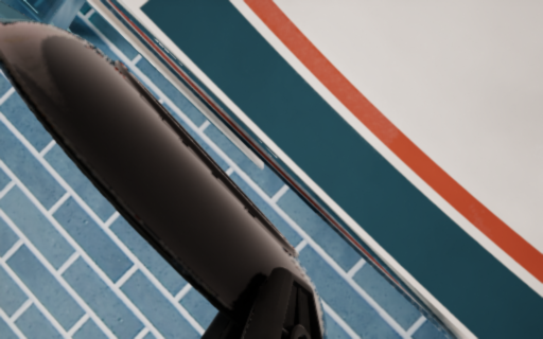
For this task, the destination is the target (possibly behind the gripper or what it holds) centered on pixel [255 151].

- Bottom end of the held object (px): (211, 159)
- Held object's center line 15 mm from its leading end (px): (179, 188)
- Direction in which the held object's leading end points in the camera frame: [0.73, -0.68, 0.06]
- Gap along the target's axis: 12.8 mm
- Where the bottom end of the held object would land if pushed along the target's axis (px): (237, 133)
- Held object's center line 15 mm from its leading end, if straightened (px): (181, 190)
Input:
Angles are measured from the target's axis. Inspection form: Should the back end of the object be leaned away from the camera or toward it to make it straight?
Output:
The back end should be leaned 3° away from the camera.
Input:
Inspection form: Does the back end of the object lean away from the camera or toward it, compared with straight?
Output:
The back end leans 3° toward the camera.
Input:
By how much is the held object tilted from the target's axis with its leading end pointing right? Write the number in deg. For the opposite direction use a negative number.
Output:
3
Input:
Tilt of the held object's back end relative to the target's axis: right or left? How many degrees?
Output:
3° left
